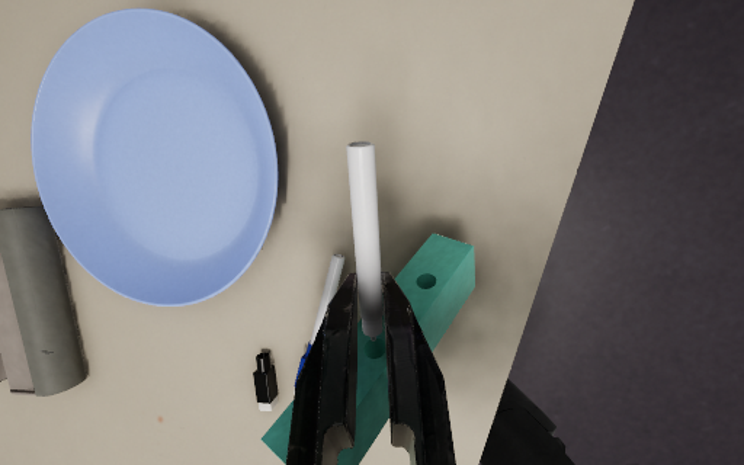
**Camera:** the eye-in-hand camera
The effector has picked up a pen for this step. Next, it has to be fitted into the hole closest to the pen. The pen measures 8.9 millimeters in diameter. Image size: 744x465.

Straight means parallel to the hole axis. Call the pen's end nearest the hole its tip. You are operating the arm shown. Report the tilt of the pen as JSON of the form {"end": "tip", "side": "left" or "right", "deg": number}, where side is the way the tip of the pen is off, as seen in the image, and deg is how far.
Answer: {"end": "tip", "side": "left", "deg": 12}

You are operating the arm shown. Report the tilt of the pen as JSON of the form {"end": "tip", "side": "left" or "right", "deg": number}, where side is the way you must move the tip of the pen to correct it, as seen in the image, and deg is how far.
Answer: {"end": "tip", "side": "right", "deg": 12}

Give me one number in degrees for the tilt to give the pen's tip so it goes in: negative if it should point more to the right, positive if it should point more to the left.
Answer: -12°

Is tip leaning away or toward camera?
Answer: toward

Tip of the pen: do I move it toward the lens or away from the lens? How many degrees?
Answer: Away from the lens, 11°

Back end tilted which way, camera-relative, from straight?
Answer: Away from the camera.

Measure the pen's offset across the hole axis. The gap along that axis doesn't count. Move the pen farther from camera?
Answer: Yes

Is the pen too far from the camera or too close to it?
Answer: Too close to the camera, by 2.4 mm.
